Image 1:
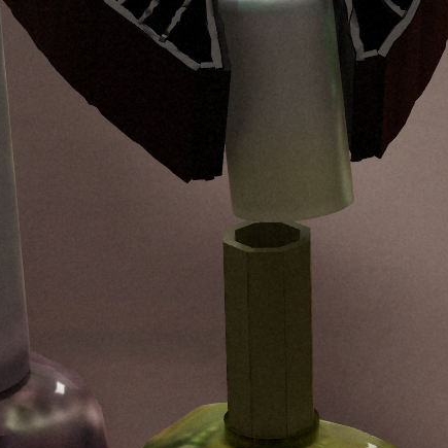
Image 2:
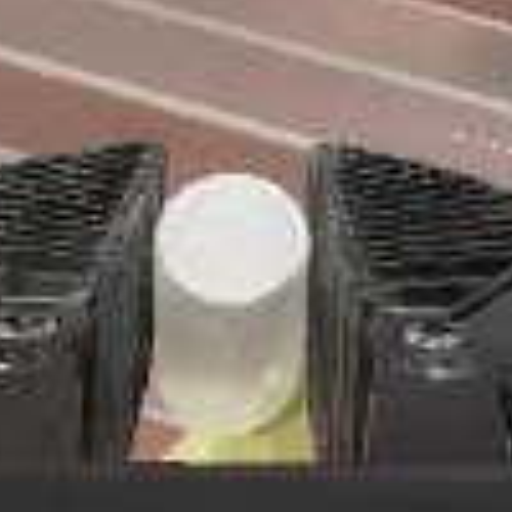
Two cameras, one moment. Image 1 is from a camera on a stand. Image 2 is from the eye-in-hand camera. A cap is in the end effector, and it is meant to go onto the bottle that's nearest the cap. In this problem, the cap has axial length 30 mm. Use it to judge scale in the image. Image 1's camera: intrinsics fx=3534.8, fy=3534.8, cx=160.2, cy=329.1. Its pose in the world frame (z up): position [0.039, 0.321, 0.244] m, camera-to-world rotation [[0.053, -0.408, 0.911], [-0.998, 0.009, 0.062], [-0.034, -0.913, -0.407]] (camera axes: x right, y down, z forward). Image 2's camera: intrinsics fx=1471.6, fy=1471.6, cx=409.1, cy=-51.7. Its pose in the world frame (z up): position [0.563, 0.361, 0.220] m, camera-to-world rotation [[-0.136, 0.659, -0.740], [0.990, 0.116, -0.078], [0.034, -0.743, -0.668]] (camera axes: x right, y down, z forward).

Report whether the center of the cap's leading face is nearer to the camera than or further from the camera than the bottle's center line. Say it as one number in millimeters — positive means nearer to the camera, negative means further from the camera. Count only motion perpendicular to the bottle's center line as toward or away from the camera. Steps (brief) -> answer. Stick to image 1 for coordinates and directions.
Image 1: leading end at [293, 204], bottle at [267, 235]
Image 2: leading end at [227, 368], bottle at [259, 388]
Let g be the gap along the axis, d the offset away from image 1's camera, and s the offset to the right in image 1
s ≈ 3.5 mm
In image 1 it looks 4.0 mm out along the axis: 0.92 g + 0.38 d = 4.0
In image 2 it looks 2.6 mm out along the axis: 0.52 g - 0.83 d + 0.2 s = 2.6
Solving: g = 4.2 mm, d = 0.3 mm
So: -0.3
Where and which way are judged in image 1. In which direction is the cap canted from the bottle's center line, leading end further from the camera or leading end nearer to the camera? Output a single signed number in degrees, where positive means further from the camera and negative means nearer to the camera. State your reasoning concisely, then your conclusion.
Leading end at [293, 204]
20 mm back along its center line: [277, 57]
If it were straight, that would be at [290, 61]
The difference has a component of 5.8 px further from the camera
At about 2.6 px/mm, that's 5.8 / 2.6 = 2.2 mm
Its tail end leans asin(2.2 / 20) = 6° that way, so its leading end points nearer to the camera
So: -6
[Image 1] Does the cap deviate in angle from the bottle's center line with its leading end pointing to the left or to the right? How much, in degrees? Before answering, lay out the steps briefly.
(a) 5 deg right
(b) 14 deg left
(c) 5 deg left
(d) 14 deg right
Leading end at [293, 204]
20 mm back along its center line: [277, 57]
If it were straight, that would be at [290, 61]
The difference has a component of 13.1 px to the left
At about 7.7 px/mm, that's 13.1 / 7.7 = 1.7 mm
Its tail end leans asin(1.7 / 20) = 5° that way, so its leading end points to the right
So: a
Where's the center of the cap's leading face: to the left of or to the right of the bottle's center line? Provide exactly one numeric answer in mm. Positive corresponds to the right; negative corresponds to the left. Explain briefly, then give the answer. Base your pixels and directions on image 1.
Leading end at [293, 204], bottle at [267, 235]
Gap along the axis ≈ 4.2 mm
Pushed straight on, it lands at [293, 233]
Its miss has a component of 26.4 px to the right
Scale that way ≈ 7.56 px/mm
Offset = 26.4 / 7.56 = 3.5 mm
So: 3.5
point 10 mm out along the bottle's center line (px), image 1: [265, 164]
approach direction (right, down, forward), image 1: [0.03, 0.91, 0.41]
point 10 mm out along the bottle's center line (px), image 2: [256, 340]
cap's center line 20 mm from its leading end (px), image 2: [230, 284]
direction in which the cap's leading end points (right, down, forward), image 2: [-0.11, 0.65, 0.75]
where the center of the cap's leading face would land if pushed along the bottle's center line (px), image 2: [229, 387]
